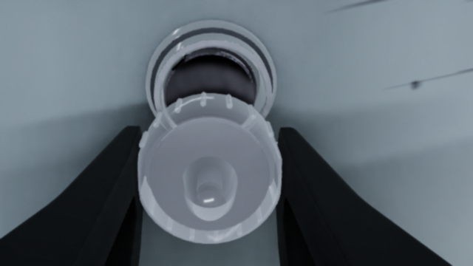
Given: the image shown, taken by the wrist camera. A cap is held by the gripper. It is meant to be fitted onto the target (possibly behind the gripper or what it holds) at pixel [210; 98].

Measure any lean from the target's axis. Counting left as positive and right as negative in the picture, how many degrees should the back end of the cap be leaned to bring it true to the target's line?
-2°
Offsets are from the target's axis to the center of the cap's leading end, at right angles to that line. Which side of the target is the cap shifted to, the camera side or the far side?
The far side, 13 mm.
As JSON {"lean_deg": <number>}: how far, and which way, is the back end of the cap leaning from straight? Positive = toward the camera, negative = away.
{"lean_deg": 9}
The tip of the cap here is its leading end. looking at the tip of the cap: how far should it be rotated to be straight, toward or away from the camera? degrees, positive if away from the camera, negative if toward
-9°
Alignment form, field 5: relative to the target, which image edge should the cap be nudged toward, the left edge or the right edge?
Right edge
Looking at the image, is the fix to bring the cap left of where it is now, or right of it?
The fix is to bring it right.
